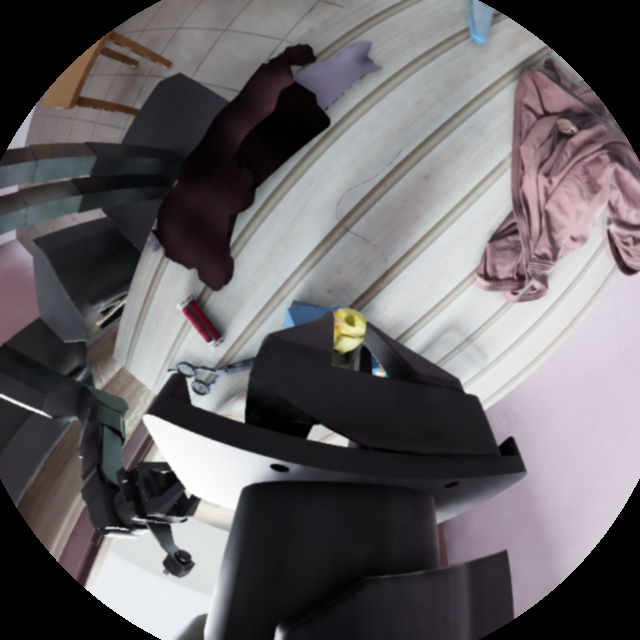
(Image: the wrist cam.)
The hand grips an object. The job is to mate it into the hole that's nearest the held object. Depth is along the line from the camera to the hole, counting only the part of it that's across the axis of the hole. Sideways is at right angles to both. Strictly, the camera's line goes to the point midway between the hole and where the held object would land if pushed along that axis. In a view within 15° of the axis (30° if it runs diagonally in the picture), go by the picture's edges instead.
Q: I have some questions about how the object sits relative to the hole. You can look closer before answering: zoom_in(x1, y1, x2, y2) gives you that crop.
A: zoom_in(290, 290, 390, 390)
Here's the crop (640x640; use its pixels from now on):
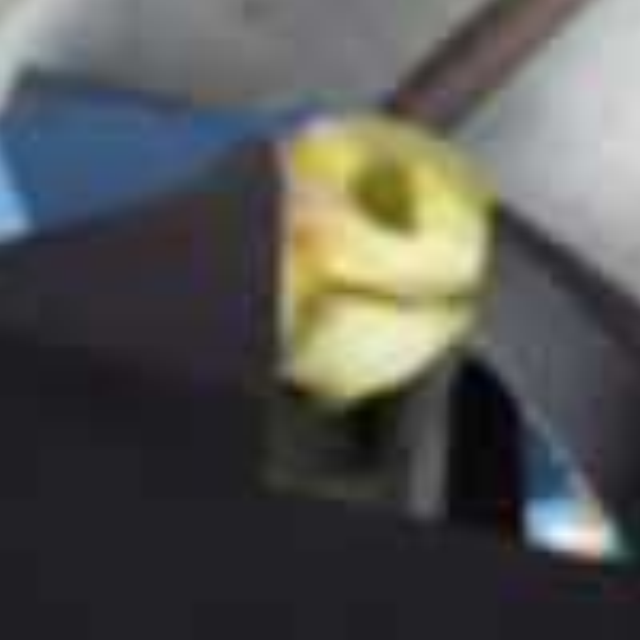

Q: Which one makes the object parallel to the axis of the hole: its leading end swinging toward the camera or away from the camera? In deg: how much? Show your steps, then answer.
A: Leading end at (304, 355)
20 mm back along its center line: (383, 219)
If it were straight, that would be at (384, 210)
The difference has a component of 8.3 px toward the camera
At about 7.19 px/mm, that's 8.3 / 7.19 = 1.2 mm
Its rear end leans asin(1.2 / 20) = 3° that way, so its leading end points away from the camera
=> 3° toward

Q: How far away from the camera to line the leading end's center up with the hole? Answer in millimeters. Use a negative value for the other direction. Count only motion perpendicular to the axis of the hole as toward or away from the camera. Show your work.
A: Leading end at (304, 355), hole at (290, 368)
Gap along the axis ≈ 2.7 mm
Pushed straight in, it lands at (295, 373)
Its miss has a component of 2.3 px toward the camera
Scale that way ≈ 7.33 px/mm
Offset = 2.3 / 7.33 = 0.3 mm
=> 0.3
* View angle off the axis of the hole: 45°
